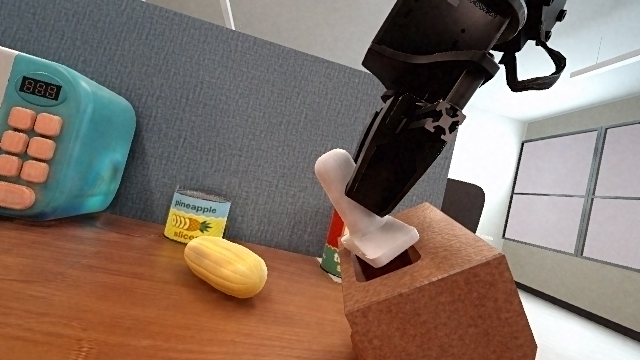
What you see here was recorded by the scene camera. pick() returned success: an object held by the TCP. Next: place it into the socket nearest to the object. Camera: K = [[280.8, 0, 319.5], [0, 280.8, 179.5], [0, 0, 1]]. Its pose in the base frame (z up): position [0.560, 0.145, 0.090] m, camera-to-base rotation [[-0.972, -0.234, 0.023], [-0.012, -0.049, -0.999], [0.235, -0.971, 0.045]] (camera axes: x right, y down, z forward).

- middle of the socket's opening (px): [379, 247]
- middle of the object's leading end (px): [377, 242]
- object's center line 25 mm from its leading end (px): [354, 202]
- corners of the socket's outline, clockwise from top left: [348, 240], [394, 221], [424, 259], [357, 285]
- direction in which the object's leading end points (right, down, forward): [0.50, 0.86, 0.11]
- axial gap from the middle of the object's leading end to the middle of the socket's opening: 2.7 mm
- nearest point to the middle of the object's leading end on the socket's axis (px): [377, 243]
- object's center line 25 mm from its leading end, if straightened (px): [359, 199]
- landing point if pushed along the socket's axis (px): [379, 247]
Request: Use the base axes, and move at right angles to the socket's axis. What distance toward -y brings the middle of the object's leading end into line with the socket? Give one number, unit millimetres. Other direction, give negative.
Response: -0.6
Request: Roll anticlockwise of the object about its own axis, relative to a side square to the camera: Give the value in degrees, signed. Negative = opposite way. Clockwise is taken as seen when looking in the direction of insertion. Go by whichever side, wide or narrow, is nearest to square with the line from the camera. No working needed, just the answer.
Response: +16
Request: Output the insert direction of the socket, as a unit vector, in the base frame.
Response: [-0.60, -0.19, -0.78]
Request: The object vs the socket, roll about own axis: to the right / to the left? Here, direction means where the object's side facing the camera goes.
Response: right
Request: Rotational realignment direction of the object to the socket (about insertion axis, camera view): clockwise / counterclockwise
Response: clockwise
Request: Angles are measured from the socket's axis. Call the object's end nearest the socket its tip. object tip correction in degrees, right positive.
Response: -7
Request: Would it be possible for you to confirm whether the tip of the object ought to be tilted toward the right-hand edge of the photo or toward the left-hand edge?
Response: It ought to be tilted toward the left-hand edge.
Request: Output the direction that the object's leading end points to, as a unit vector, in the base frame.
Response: [-0.69, -0.15, -0.71]
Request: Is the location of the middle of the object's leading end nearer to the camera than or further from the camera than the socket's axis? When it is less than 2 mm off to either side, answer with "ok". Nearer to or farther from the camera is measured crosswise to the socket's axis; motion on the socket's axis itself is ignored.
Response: ok
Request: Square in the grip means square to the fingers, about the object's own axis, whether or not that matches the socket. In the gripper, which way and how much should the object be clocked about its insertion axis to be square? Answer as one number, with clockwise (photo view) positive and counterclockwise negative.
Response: 16°
